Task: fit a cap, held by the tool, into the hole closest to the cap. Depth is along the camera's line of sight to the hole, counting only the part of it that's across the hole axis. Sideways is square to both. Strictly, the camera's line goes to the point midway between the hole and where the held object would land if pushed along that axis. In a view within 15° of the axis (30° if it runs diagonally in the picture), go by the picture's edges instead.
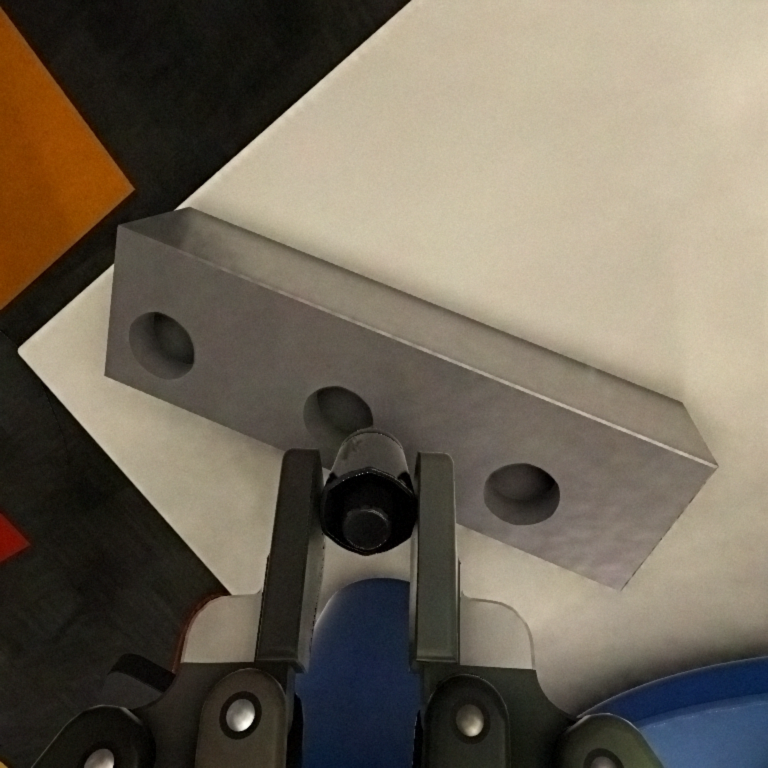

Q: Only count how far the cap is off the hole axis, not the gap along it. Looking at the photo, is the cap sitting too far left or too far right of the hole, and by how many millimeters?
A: Too far right, 11.1 mm
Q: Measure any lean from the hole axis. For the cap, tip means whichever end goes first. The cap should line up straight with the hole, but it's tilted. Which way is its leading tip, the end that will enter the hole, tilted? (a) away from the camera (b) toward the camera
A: a
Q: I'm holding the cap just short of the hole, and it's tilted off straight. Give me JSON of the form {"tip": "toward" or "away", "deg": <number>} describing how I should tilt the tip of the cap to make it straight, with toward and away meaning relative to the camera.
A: {"tip": "toward", "deg": 10.6}
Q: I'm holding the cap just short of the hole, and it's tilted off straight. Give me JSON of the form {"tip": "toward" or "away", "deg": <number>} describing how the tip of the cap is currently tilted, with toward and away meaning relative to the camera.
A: {"tip": "away", "deg": 10.6}
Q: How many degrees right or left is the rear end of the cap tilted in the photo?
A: 8.3° right.
